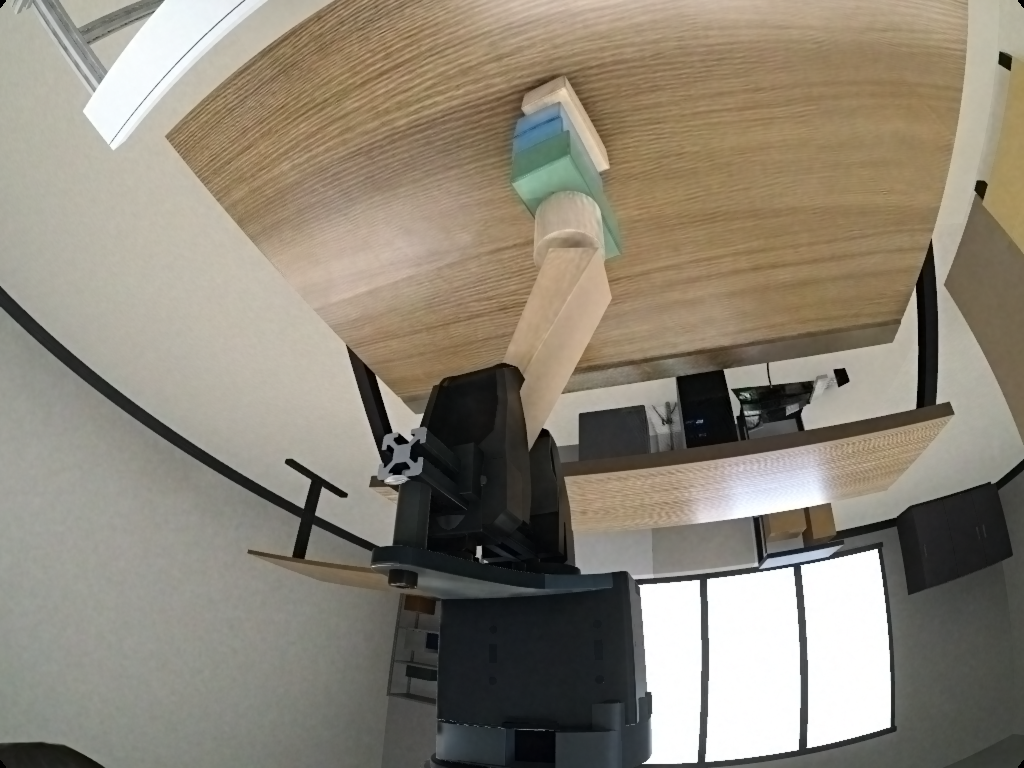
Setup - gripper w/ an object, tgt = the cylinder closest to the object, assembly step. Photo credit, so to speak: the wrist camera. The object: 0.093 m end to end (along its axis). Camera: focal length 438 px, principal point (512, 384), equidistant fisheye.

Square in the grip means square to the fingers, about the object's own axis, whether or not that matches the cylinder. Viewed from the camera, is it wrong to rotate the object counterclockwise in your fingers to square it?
No
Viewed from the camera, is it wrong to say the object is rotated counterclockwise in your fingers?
Yes
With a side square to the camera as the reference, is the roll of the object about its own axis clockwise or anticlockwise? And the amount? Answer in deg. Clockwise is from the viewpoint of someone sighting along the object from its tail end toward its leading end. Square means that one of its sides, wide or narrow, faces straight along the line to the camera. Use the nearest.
anticlockwise, 29.4°
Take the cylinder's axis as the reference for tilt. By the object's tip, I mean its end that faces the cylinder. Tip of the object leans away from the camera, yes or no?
No
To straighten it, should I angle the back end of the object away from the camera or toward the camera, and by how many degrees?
Toward the camera, 4.8 degrees
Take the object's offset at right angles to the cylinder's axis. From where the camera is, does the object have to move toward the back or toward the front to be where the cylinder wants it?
front
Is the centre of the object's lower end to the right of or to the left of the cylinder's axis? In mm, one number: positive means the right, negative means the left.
+5.8
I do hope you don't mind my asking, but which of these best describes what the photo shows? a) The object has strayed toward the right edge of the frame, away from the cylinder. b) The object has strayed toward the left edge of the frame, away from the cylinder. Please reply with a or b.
a
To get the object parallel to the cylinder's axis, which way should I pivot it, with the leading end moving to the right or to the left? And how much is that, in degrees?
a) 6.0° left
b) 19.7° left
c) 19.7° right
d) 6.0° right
b
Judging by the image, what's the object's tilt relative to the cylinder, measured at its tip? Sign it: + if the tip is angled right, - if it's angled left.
19.7°
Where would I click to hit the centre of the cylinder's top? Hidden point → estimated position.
(569, 258)
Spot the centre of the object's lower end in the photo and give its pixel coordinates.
(584, 272)
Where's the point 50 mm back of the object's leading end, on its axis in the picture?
(538, 373)
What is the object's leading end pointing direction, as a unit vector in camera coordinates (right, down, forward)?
[0.40, -0.82, 0.41]
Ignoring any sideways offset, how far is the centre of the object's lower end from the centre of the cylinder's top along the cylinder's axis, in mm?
7.3 mm
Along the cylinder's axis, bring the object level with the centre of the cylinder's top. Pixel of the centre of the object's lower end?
(583, 260)
